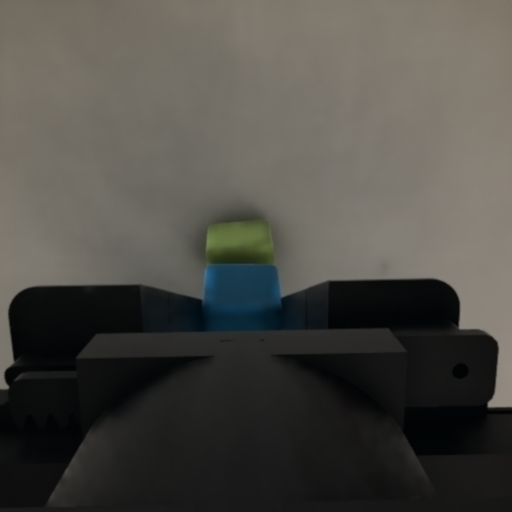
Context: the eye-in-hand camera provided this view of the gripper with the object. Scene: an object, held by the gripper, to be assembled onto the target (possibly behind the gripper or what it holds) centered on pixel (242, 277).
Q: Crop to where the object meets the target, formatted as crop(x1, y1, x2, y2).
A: crop(160, 210, 290, 340)
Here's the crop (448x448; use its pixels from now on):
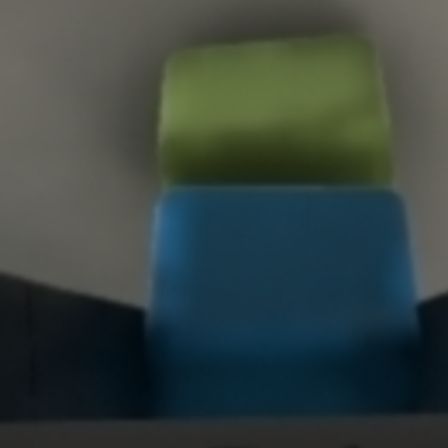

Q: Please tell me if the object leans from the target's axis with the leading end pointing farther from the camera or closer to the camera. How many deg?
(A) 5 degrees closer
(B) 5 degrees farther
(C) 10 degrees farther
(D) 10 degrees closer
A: A

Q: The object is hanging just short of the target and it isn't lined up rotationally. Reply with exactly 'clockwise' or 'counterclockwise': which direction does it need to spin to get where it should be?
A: counterclockwise

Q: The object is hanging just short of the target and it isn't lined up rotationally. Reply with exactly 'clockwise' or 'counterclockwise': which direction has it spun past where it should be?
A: clockwise

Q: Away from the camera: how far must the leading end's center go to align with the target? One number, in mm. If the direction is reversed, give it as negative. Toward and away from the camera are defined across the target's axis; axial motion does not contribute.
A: +1.7

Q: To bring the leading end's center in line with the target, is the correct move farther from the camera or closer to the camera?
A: farther

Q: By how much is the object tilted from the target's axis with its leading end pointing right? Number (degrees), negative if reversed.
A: +1

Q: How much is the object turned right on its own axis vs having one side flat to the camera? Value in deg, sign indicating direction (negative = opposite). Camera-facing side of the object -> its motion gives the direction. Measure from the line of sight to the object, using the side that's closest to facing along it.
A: +1
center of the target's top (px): (283, 233)
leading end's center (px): (281, 273)
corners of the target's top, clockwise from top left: (160, 149), (386, 129), (398, 312), (186, 331)
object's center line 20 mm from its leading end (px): (282, 396)
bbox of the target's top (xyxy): [160, 129, 398, 331]
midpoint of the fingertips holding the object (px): (304, 350)
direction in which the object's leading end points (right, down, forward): [-0.03, -0.56, 0.83]
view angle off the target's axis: 32 degrees
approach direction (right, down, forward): [-0.05, -0.49, 0.87]
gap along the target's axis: 11.0 mm
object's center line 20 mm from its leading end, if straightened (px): (285, 382)
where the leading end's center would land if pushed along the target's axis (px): (279, 220)
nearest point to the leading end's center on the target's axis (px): (285, 286)
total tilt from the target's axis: 5 degrees
